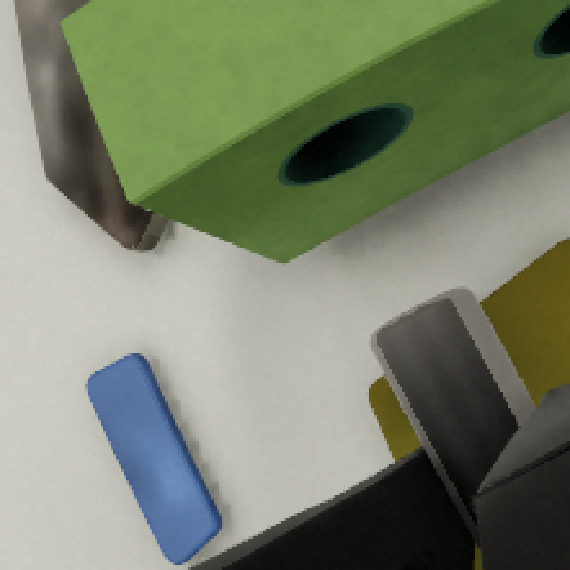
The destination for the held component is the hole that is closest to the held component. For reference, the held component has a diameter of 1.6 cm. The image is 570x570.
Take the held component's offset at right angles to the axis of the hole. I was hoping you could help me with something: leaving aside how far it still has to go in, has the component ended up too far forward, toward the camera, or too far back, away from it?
forward

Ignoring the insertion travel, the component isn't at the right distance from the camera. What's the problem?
It's too close to the camera.

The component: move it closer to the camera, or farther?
Farther

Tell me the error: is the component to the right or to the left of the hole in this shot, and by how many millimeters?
To the left, 2.0 millimeters

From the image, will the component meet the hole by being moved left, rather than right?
No
